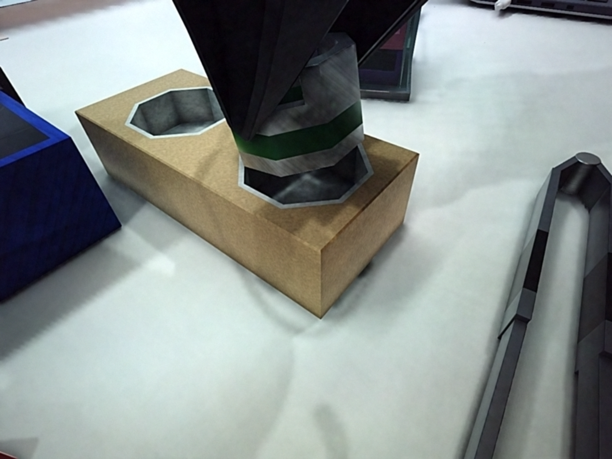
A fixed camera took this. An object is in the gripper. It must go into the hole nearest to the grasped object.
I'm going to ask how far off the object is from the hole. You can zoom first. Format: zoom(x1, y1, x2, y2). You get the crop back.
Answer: zoom(180, 30, 390, 240)
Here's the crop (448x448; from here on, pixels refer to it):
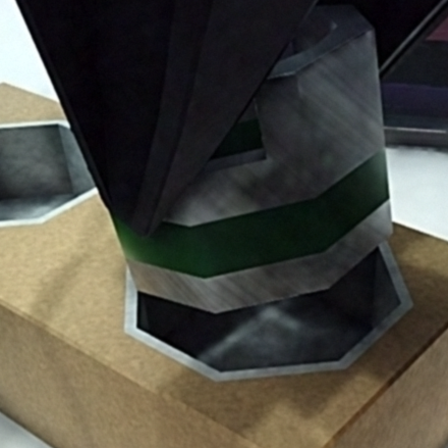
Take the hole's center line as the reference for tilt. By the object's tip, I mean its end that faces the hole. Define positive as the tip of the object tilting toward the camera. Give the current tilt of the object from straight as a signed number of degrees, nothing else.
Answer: 5.5
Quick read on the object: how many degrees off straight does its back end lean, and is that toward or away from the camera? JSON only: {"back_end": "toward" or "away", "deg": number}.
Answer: {"back_end": "away", "deg": 5.5}
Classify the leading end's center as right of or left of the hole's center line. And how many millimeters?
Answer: Left, 0.5 mm
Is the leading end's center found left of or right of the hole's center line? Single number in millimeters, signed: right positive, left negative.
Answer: -0.5
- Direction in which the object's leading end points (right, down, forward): [0.19, 0.75, 0.64]
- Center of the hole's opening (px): (264, 283)
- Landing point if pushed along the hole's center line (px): (260, 275)
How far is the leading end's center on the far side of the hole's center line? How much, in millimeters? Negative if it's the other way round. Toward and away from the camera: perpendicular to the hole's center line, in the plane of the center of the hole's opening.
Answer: 2.6
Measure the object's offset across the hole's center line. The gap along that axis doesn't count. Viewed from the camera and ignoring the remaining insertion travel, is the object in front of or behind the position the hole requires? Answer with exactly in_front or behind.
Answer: behind
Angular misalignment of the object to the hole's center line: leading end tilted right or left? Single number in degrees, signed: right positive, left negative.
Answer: 9.1
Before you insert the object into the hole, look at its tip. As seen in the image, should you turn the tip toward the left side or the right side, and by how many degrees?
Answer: The left side, 9.1 degrees
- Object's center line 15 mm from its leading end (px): (240, 151)
